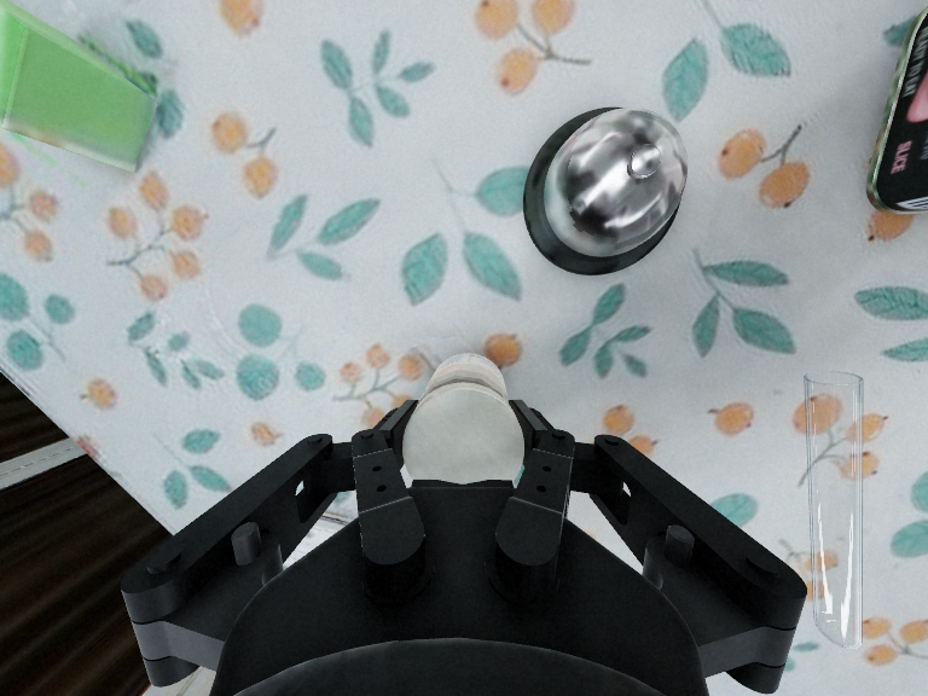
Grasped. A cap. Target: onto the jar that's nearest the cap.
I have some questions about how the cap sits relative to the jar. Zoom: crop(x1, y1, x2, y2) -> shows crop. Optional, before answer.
crop(390, 350, 560, 520)
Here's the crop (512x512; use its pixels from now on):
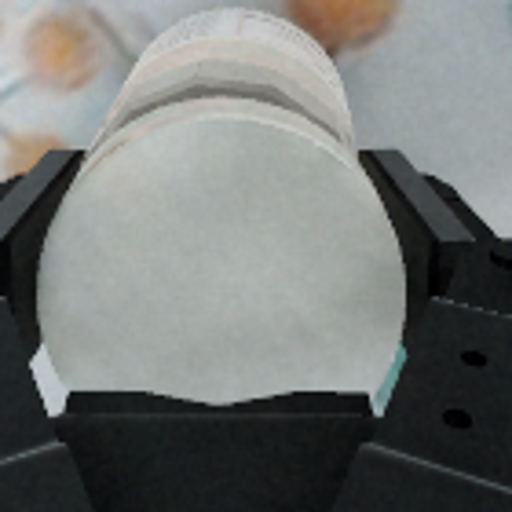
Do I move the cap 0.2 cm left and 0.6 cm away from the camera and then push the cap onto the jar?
No. That move goes the wrong way. Tilt the cap's back end 2 degrees left and 8 degrees away from the camera, pivoting on its leading end. Move the cap 0.2 cm left and 0.6 cm towards the camera. Then push it straight on.
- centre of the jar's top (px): [218, 216]
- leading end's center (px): [221, 264]
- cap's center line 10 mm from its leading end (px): [221, 291]
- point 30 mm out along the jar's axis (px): [200, 327]
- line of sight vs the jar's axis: 28 degrees
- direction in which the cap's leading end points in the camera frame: [0.01, -0.08, 1.00]
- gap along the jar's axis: 0.4 cm
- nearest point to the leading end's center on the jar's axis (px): [216, 229]
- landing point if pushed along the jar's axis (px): [223, 250]
